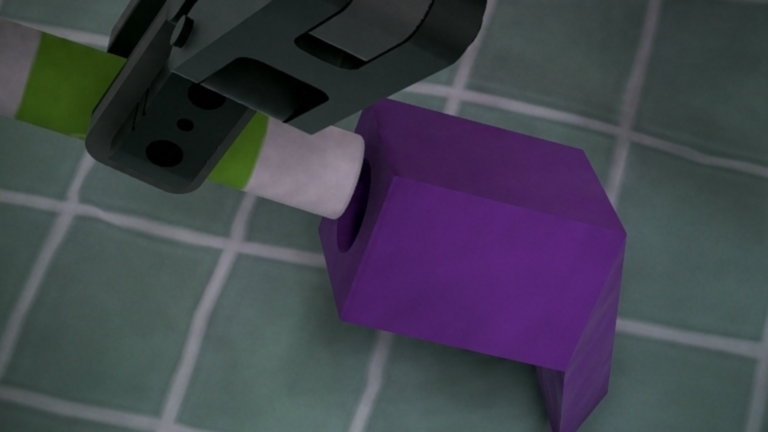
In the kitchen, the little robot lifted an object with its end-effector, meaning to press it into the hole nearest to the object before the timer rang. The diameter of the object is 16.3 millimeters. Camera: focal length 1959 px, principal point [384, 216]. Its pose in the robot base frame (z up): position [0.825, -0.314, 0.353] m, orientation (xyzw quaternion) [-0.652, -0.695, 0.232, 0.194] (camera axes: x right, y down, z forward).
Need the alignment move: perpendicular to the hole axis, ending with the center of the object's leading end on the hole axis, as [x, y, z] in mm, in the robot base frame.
[1.4, -2.4, -5.7]
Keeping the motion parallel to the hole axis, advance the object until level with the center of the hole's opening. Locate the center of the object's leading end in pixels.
[365, 182]
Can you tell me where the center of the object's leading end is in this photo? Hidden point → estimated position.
[350, 178]
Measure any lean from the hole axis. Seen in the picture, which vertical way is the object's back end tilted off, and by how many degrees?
Up, 3.7°
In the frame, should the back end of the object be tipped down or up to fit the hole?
down
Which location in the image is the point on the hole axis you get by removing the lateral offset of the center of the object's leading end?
[338, 201]
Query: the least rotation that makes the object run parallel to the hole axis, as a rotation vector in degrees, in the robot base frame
[0, 2, 4]
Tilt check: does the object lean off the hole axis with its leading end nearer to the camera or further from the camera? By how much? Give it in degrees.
Nearer, 3.1°
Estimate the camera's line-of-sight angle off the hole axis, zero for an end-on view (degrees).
74.7°
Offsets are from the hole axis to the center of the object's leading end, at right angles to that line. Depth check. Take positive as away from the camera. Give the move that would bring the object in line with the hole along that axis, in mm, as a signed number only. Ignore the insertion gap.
+4.2
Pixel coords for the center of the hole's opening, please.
[353, 205]
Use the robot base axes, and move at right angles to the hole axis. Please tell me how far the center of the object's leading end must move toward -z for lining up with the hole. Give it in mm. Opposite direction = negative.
5.7
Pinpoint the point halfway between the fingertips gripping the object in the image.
[163, 95]
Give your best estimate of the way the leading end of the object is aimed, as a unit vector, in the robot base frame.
[0.04, 0.92, -0.39]
